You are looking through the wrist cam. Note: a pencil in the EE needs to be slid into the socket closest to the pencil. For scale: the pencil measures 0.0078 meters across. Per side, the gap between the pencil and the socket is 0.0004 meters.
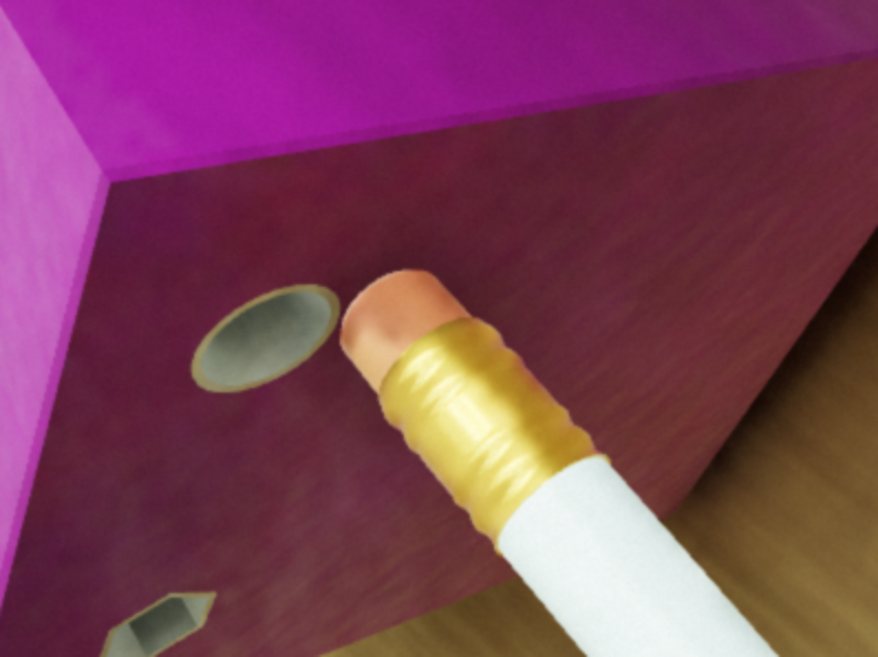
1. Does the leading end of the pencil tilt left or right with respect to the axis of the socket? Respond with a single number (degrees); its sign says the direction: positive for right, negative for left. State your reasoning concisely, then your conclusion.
Leading end at [381, 304]
20 mm back along its center line: [600, 560]
If it were straight, that would be at [569, 582]
The difference has a component of 37.7 px right
At about 19.17 px/mm, that's 37.7 / 19.17 = 2.0 mm
Its tail end leans asin(2.0 / 20) = 6° that way, so its leading end points left
So: -6

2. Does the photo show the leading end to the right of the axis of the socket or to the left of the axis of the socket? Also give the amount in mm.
Right, 6.7 mm

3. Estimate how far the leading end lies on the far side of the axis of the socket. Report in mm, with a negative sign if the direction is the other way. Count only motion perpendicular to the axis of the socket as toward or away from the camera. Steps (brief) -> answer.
Leading end at [381, 304], socket at [267, 339]
Gap along the axis ≈ 6.2 mm
Pushed straight in, it lands at [329, 226]
Its miss has a component of 64.5 px to the near side
Scale that way ≈ 8.64 px/mm
Offset = 64.5 / 8.64 = 7.5 mm
So: -7.5
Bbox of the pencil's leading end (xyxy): [331, 260, 429, 346]
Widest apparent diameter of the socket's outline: 144 px
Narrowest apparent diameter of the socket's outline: 70 px
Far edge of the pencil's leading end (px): [394, 327]
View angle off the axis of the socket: 60 degrees
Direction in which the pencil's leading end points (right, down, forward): [-0.65, -0.68, 0.33]
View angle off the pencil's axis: 62 degrees
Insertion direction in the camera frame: [-0.57, -0.74, 0.36]
